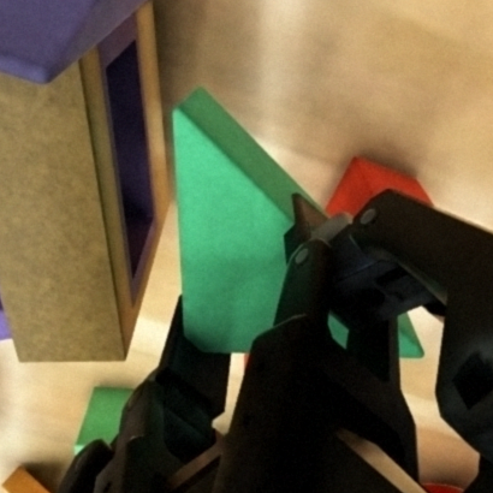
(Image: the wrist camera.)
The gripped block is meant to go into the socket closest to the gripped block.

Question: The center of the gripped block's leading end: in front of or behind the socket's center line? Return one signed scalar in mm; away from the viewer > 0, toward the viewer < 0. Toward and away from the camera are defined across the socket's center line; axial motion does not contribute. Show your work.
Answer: Leading end at (190, 211), socket at (134, 157)
Gap along the axis ≈ 22.2 mm
Pushed straight in, it lands at (119, 212)
Its miss has a component of 14.2 px toward the viewer
Scale that way ≈ 0.77 px/mm
Offset = 14.2 / 0.77 = 18.4 mm
Answer: -18.4

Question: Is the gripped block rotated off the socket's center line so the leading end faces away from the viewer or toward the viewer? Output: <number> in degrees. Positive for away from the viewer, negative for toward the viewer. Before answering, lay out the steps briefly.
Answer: Leading end at (190, 211)
50 mm back along its center line: (350, 213)
If it were straight, that would be at (348, 210)
The difference has a component of 2.2 px toward the viewer
At about 0.72 px/mm, that's 2.2 / 0.72 = 3.1 mm
Its rear end leans asin(3.1 / 50) = 4° that way, so its leading end points away from the viewer
Answer: 4

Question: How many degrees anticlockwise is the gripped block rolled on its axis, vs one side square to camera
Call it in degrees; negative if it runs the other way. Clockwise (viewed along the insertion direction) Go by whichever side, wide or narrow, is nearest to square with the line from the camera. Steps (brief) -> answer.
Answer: Across its leading end, its midline runs from (184, 95) to (194, 313)
Square to the camera, that would run from (193, 97) to (185, 335)
So it's rolled about 24° anticlockwise
Answer: 24

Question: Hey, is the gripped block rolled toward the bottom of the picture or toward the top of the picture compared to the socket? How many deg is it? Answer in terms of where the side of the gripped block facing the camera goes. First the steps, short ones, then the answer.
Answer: Across its leading end, its midline runs from (184, 95) to (194, 313)
Matched to the socket, that would run from (180, 100) to (197, 301)
So it's rolled about 9° toward the top of the picture
Answer: up, 9 deg

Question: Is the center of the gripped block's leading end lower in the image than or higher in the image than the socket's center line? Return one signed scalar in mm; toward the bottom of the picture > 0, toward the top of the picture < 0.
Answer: 18.1
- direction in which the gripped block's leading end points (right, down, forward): [-1.00, -0.01, 0.05]
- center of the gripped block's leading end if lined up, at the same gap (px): (196, 157)
